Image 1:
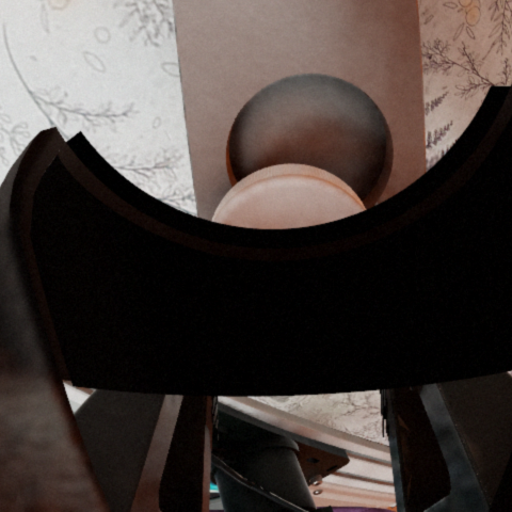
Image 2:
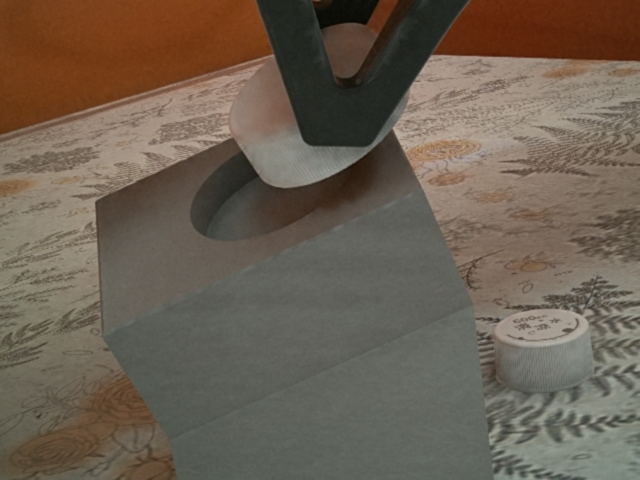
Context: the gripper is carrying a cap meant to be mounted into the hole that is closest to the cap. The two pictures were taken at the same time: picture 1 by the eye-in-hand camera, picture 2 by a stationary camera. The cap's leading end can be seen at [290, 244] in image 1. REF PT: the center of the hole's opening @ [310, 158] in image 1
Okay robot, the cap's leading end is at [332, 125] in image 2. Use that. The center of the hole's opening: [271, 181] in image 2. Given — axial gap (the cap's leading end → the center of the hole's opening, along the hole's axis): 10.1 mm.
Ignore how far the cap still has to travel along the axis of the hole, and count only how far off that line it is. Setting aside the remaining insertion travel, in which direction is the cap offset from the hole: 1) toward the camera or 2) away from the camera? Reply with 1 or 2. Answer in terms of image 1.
2
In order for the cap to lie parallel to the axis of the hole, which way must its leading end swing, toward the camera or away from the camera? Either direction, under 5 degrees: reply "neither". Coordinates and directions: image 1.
Toward
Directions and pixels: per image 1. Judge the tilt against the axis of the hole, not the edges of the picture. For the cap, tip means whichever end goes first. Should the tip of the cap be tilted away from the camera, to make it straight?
No
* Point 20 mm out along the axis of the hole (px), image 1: [316, 182]
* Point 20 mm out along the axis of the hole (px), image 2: [236, 111]
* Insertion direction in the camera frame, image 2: [0.38, 0.75, 0.53]
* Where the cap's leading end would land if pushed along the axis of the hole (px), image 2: [349, 161]
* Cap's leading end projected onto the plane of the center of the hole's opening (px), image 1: [289, 228]
